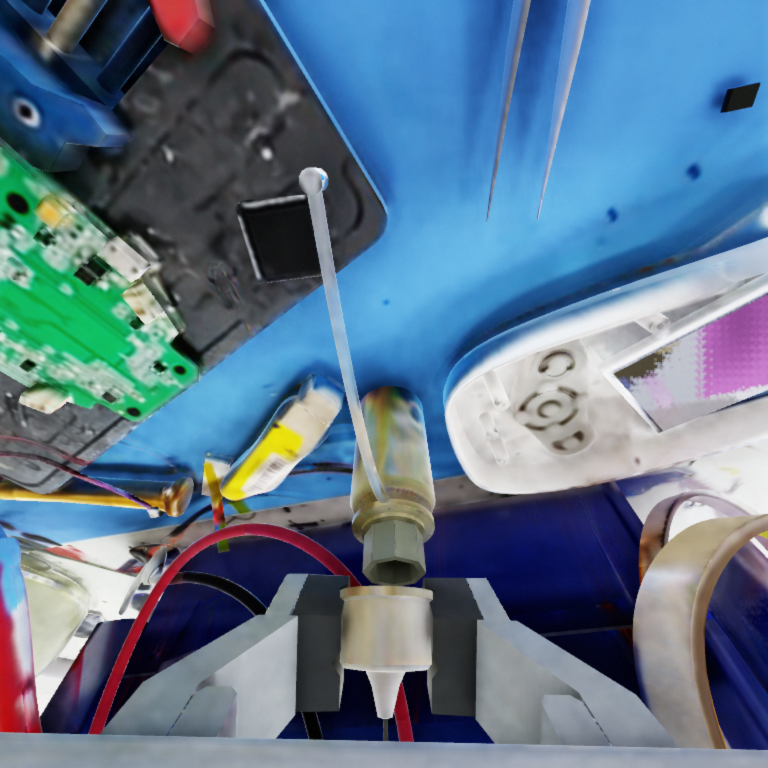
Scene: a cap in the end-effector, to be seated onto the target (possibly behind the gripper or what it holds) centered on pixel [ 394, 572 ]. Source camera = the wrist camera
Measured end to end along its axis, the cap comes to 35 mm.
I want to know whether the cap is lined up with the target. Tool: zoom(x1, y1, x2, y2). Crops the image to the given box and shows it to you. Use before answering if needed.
zoom(250, 490, 520, 760)
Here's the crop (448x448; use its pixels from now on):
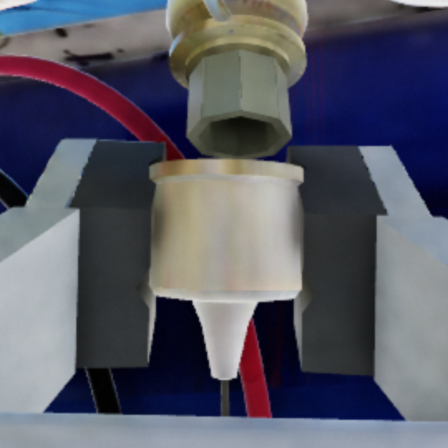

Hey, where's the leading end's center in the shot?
(226, 169)

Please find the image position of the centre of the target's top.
(239, 137)

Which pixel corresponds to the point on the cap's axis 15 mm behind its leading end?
(224, 324)

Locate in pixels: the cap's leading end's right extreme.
(302, 170)

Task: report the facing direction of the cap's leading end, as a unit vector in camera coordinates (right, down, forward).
[0.02, -0.79, 0.61]

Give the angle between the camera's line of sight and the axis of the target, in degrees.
65

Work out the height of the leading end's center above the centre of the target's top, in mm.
3

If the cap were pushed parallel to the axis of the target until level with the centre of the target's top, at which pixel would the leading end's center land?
(226, 144)

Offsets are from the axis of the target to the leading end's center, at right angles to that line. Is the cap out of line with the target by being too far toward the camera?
No

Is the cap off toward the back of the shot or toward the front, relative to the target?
Toward the back

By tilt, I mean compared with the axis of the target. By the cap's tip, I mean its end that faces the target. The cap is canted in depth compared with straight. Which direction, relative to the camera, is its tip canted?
Toward the camera

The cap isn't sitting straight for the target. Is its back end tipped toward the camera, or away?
Away

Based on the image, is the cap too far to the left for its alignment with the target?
Yes
